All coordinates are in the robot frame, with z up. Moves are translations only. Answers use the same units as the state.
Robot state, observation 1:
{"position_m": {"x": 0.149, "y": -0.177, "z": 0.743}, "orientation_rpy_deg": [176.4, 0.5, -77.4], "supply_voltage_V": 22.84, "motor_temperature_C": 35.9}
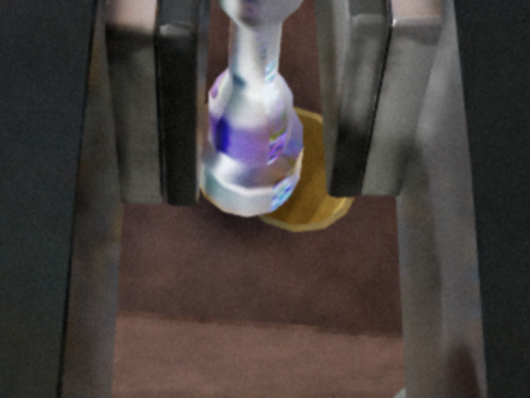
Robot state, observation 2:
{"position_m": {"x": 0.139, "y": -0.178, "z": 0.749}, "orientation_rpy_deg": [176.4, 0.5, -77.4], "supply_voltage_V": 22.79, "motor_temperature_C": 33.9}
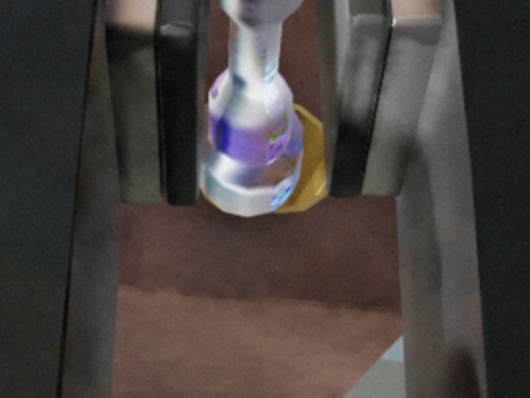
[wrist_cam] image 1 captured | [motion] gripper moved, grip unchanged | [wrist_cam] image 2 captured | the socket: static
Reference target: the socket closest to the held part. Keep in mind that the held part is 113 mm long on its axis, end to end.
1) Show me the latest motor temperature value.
33.9 C
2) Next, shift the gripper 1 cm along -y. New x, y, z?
{"x": 0.139, "y": -0.188, "z": 0.749}
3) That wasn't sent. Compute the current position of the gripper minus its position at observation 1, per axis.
{"x": -0.010, "y": -0.001, "z": 0.006}
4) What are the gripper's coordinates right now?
{"x": 0.139, "y": -0.178, "z": 0.749}
